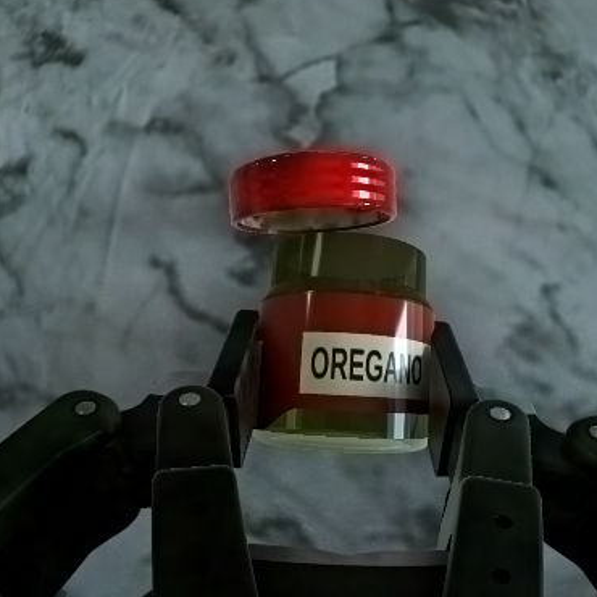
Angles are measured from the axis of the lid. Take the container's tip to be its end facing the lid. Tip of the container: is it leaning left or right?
Right.
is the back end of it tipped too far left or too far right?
left
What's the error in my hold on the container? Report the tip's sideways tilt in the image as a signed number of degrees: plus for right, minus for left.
6°
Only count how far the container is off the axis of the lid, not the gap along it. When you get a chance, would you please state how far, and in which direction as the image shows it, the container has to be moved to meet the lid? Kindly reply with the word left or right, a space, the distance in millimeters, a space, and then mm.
left 9.0 mm
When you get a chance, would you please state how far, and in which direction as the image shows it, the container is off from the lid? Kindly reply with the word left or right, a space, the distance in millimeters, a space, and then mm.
right 9.0 mm
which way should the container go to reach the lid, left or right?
left
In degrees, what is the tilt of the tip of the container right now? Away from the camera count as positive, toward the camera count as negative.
+13°
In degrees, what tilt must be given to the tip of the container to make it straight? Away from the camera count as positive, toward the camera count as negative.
-13°
